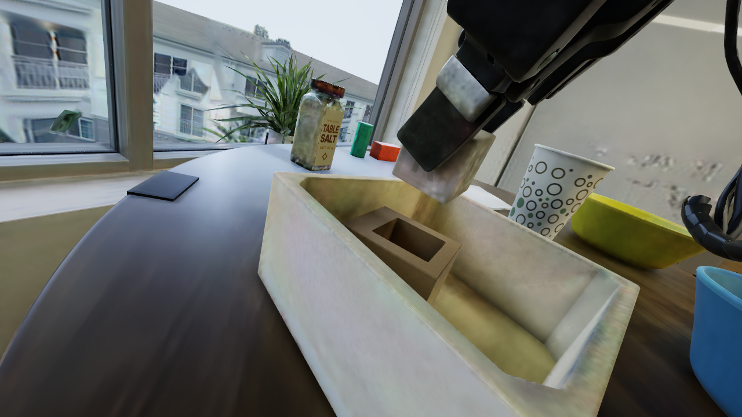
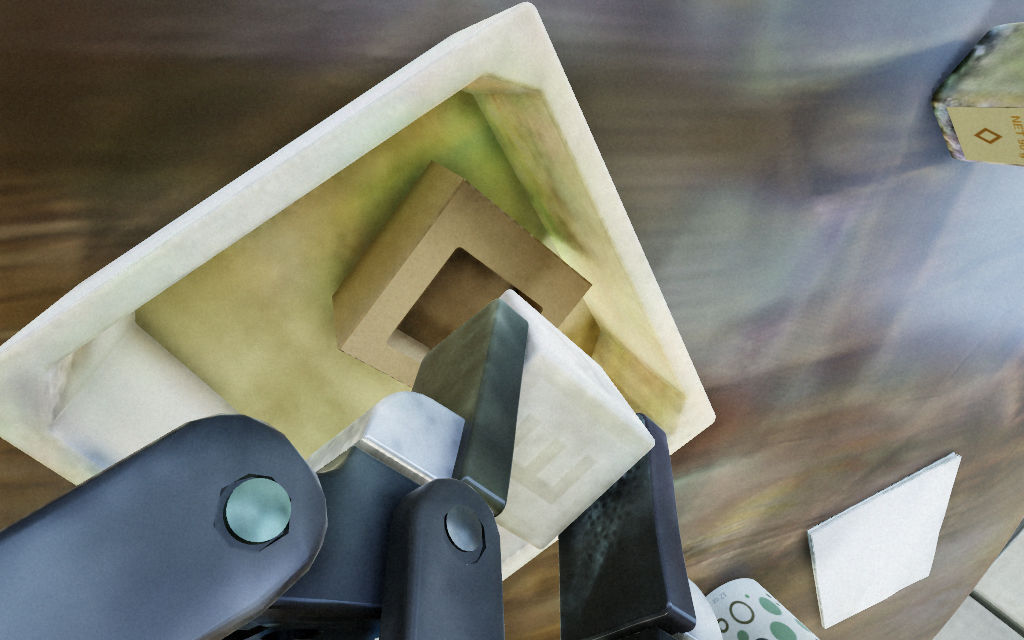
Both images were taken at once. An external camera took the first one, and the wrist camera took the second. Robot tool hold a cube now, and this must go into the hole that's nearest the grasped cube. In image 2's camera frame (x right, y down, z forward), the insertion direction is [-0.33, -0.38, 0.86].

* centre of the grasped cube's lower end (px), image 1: [430, 182]
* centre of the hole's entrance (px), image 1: [410, 236]
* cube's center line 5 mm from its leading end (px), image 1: [434, 174]
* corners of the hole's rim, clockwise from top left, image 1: [371, 230], [397, 217], [446, 242], [428, 262]
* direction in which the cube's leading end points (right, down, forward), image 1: [-0.28, 0.81, 0.51]
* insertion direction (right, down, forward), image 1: [-0.29, 0.89, 0.36]
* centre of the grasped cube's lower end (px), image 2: [510, 376]
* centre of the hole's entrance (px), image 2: [468, 325]
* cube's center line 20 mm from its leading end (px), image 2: [529, 427]
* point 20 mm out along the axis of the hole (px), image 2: [489, 357]
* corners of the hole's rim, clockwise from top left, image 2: [458, 245], [544, 308], [476, 394], [384, 343]
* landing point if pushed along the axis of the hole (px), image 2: [473, 323]
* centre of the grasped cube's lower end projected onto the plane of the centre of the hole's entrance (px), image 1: [409, 235]

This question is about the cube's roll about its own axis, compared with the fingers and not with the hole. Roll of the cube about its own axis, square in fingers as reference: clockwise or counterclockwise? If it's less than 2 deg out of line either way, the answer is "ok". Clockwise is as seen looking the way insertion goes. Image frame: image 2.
ok

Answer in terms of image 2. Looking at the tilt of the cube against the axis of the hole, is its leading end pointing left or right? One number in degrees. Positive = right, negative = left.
9

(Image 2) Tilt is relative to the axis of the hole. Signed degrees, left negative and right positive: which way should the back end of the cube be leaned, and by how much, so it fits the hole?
+9°

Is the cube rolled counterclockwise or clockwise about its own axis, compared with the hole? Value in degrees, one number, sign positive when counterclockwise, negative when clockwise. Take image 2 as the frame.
-4

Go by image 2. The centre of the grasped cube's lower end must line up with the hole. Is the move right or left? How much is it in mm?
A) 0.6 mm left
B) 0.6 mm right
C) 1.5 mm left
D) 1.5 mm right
C

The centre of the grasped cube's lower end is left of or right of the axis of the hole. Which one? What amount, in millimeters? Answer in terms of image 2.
1.5 mm right

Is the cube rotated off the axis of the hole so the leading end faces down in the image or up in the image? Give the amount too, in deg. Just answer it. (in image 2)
1 deg down

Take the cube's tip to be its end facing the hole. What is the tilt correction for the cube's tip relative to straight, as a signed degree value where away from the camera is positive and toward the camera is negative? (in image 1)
-9°

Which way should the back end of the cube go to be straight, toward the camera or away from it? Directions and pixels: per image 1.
Away from the camera, by 9°.

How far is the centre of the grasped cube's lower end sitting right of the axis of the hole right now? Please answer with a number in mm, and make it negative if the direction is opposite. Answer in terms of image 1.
-1.0
